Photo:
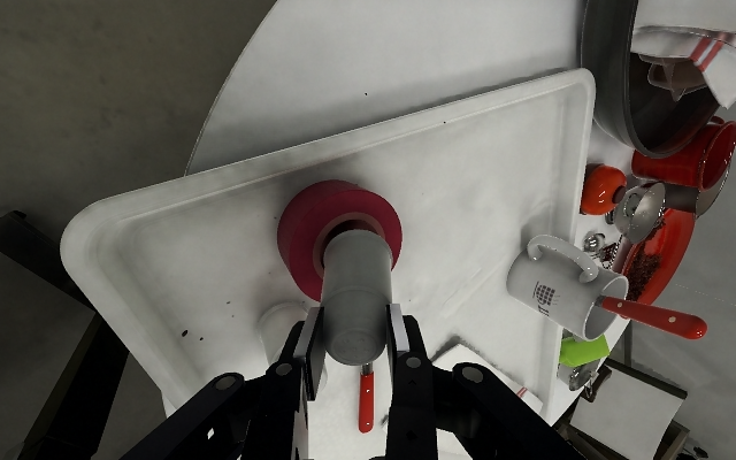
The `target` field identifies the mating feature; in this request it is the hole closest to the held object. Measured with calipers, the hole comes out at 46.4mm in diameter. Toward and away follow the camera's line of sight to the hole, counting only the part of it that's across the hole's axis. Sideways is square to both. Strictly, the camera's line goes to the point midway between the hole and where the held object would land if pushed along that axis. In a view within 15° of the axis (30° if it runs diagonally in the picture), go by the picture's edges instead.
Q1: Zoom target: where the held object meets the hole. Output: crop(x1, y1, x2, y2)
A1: crop(250, 130, 510, 390)
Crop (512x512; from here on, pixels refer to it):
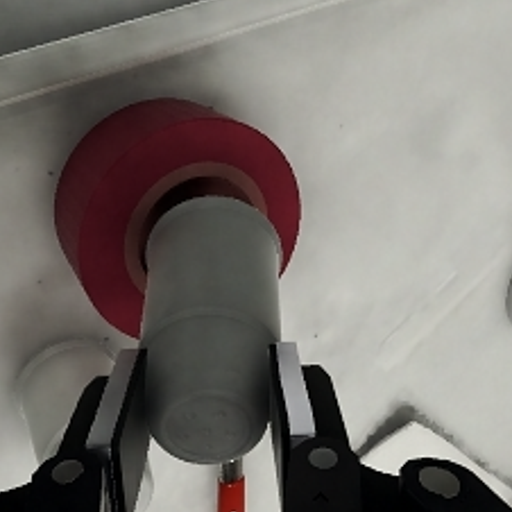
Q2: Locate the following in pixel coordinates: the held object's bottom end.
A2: (214, 254)
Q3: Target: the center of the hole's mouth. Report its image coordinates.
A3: (200, 237)
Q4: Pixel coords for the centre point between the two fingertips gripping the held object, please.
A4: (209, 370)
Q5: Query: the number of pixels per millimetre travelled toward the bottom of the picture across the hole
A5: 2.8
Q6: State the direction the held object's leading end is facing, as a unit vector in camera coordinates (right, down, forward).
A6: [-0.01, -0.45, 0.89]
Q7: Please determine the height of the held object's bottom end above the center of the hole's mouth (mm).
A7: 16
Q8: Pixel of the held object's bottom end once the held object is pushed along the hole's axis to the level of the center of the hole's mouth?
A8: (195, 237)
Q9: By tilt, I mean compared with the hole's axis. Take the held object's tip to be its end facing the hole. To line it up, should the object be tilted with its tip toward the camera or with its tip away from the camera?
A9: Tilt it 14° with its tip toward the camera.
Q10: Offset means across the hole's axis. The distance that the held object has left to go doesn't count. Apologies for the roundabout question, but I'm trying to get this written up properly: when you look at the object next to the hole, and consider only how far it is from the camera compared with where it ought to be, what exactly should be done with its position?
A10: Move it farther from the camera
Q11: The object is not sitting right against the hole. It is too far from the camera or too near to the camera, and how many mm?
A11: Too near to the camera, by 2 mm.
